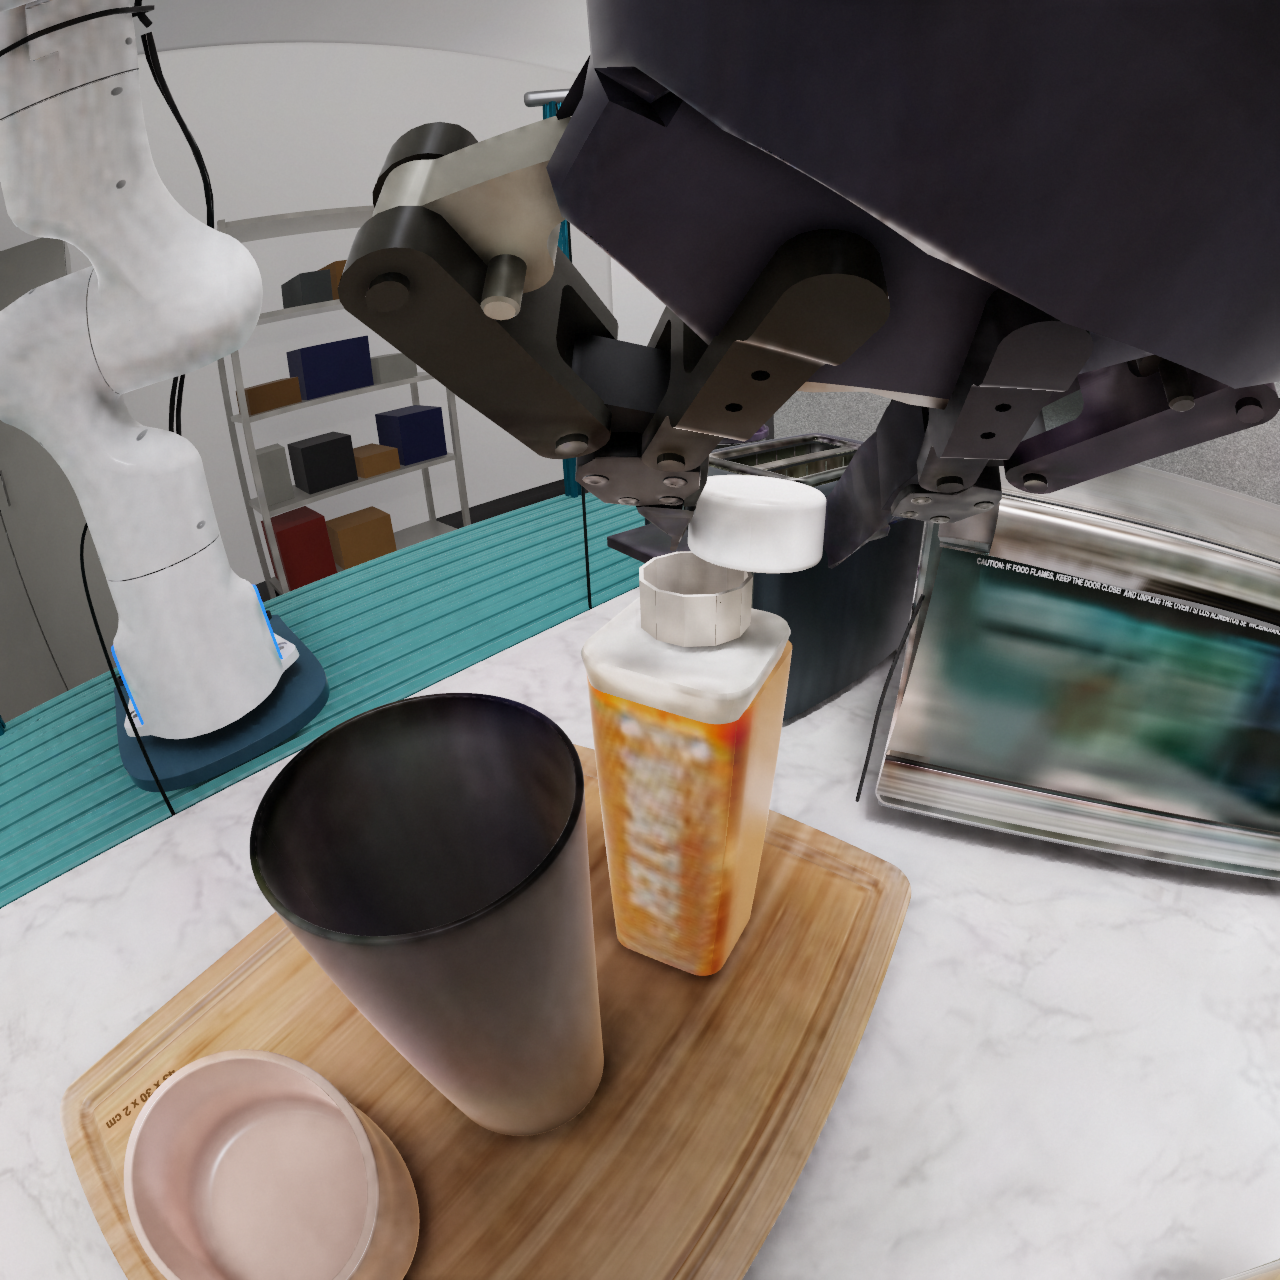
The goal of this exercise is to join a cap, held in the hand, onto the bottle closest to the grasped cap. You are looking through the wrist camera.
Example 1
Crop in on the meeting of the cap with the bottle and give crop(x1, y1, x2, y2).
crop(580, 390, 1000, 810)
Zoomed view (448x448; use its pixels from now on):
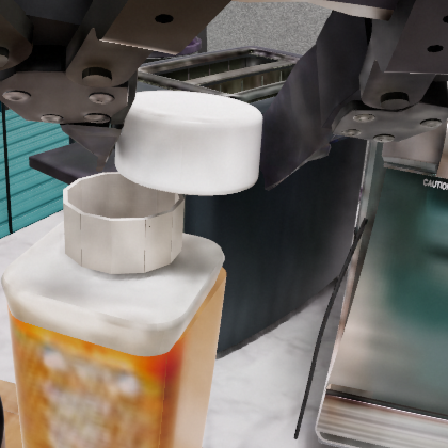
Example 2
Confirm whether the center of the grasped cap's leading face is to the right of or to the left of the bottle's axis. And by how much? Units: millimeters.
Right, 18.7 mm
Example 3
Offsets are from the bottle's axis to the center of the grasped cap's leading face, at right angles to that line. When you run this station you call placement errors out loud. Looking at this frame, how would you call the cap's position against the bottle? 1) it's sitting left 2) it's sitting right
2
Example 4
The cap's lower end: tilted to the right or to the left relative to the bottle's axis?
Left
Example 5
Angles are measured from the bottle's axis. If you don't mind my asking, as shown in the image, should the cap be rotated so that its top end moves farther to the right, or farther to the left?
Its top end should move 3° farther to the left.
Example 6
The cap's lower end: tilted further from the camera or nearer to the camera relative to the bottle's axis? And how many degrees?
Nearer, 4°
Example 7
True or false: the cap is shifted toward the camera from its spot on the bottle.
True
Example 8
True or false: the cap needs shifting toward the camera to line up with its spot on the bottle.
False
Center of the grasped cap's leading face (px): [186, 172]
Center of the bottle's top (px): [122, 194]
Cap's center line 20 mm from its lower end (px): [192, 105]
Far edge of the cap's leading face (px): [183, 152]
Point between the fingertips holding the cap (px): [185, 148]
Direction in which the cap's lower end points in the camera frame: [-0.03, 0.90, 0.44]
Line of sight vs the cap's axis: 73°
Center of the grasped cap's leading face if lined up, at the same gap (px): [122, 168]
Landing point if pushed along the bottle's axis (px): [185, 198]
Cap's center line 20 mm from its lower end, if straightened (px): [188, 106]
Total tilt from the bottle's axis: 5°
